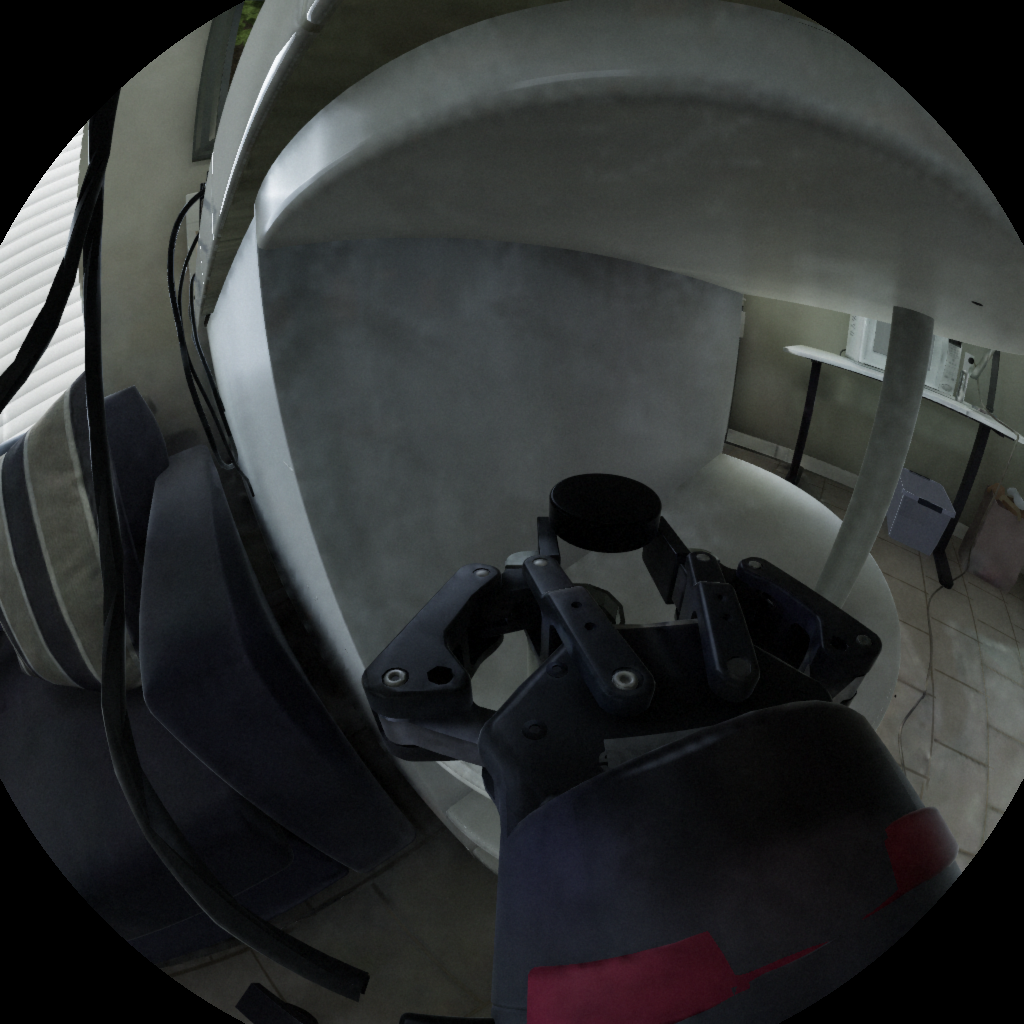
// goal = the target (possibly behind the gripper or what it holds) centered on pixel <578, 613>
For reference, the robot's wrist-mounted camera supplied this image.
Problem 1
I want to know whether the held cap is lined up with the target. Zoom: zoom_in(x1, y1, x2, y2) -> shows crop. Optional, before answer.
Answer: zoom_in(520, 460, 780, 720)
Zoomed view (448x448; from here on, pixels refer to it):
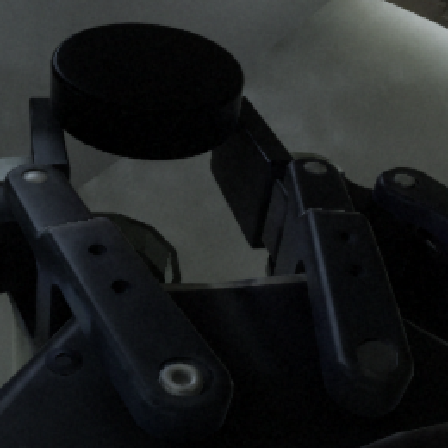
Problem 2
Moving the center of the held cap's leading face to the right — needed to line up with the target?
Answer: no
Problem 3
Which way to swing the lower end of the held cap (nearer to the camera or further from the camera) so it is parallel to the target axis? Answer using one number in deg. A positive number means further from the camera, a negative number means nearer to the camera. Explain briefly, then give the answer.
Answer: If it were straight, the held cap would be seen about 59° from end-on
It's seen about 60° from end-on
Its tail end leans 60 - 59 = 1° further from the camera, so its lower end points nearer to the camera
Answer: 1
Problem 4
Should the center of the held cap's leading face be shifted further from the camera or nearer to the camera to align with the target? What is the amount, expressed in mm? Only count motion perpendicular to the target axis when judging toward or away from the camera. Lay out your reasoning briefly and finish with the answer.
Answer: Lower end at [144, 106], target at [101, 264]
Gap along the axis ≈ 31.9 mm
Pushed straight on, it lands at [132, 208]
Its miss has a component of 58.7 px further from the camera
Scale that way ≈ 2.66 px/mm
Offset = 58.7 / 2.66 = 22.1 mm
Answer: 22.1 mm nearer
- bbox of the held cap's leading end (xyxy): [49, 62, 237, 161]
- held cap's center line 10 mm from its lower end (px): [148, 68]
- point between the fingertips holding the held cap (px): [135, 132]
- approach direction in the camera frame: [0.03, 0.86, 0.51]
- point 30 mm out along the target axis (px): [111, 164]
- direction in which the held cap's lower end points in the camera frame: [0.02, 0.87, 0.49]
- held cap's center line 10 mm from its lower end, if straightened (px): [147, 69]
